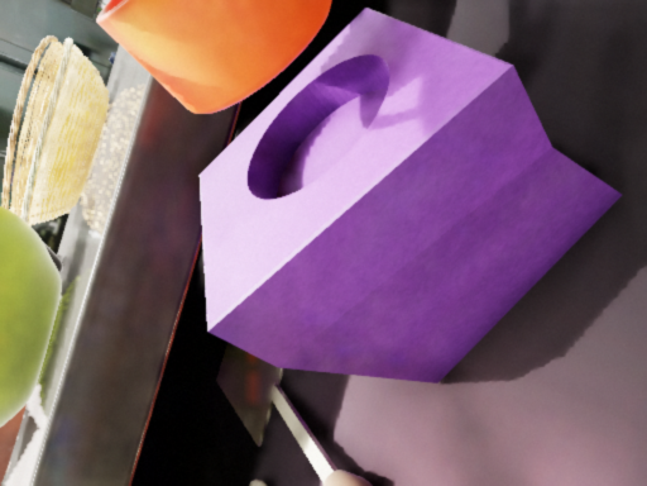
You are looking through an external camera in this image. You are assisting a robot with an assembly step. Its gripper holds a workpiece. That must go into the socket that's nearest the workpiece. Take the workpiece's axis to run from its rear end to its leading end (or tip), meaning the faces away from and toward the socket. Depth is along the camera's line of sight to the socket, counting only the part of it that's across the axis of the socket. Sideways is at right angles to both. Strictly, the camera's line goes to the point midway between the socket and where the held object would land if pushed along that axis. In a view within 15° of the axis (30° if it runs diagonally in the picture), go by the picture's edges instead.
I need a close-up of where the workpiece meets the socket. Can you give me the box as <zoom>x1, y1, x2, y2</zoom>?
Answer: <zoom>180, 0, 530, 350</zoom>
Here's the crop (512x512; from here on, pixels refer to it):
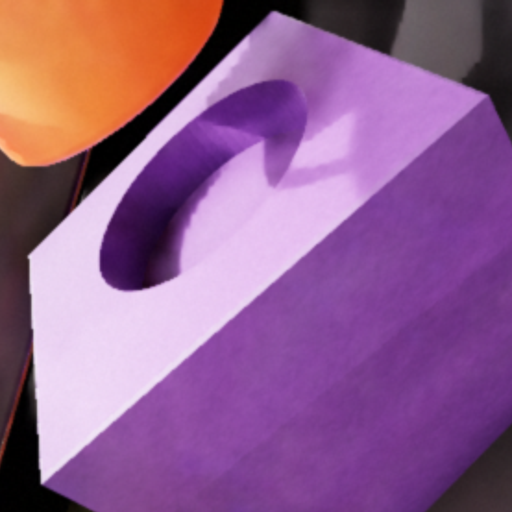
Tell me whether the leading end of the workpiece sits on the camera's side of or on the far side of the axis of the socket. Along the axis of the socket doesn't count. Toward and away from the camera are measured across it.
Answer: Far side
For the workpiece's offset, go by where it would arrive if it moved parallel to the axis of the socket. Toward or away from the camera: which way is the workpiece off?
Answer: Away from the camera
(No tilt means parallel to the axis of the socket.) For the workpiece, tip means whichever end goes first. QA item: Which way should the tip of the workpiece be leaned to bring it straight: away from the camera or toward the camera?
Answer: The tip should be leaned 3° toward the camera.
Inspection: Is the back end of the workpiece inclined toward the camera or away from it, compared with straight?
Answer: The back end is inclined 3° toward the camera.
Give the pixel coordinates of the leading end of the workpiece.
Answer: (115, 77)
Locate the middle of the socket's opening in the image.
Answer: (193, 182)
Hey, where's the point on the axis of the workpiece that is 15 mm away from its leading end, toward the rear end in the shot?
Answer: (68, 14)
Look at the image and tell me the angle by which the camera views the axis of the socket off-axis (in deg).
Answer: 66°
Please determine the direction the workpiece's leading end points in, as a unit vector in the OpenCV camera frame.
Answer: [0.52, 0.56, 0.64]
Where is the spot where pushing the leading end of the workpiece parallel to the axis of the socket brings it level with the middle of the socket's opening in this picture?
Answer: (188, 157)
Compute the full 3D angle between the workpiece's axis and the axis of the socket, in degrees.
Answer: 7°
